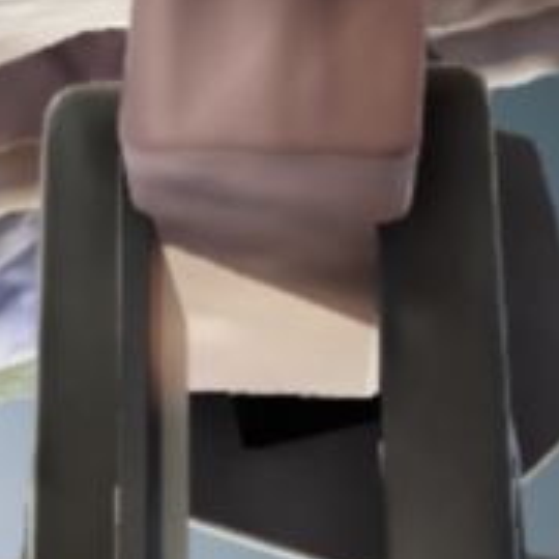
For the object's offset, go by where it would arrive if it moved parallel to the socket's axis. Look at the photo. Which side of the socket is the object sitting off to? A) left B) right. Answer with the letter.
A
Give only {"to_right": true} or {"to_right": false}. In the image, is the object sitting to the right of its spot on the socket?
{"to_right": false}
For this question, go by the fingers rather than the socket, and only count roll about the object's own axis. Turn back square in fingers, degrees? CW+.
-3.9°
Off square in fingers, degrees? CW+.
+3.9°
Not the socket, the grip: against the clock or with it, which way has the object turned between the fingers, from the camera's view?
with
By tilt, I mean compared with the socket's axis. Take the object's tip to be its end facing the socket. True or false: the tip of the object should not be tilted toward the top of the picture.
False
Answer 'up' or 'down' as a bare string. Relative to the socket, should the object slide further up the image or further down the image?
up
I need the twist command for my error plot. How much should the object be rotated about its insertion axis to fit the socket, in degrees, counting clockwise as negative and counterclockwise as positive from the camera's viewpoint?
15.4°
